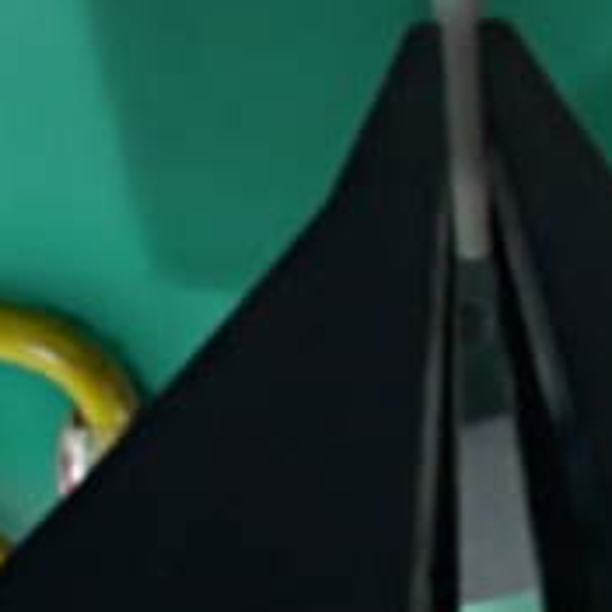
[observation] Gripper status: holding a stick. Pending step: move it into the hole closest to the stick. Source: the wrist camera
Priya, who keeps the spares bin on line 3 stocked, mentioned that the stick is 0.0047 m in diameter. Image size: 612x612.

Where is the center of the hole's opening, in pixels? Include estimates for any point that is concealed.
[454, 324]
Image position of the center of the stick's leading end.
[471, 245]
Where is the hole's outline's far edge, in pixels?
[454, 299]
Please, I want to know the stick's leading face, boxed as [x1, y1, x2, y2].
[449, 231, 494, 259]
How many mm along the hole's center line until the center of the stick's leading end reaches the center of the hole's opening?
10.2 mm
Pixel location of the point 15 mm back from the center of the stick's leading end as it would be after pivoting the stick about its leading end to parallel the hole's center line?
[468, 139]
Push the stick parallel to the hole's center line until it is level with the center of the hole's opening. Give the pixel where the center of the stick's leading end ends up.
[473, 307]
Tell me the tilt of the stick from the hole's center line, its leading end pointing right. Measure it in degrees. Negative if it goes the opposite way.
1
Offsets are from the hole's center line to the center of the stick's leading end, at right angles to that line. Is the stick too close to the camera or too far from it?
Too far
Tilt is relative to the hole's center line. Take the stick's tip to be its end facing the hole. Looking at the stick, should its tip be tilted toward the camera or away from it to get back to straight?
away
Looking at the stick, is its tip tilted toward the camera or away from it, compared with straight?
toward
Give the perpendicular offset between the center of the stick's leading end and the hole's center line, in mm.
3.3
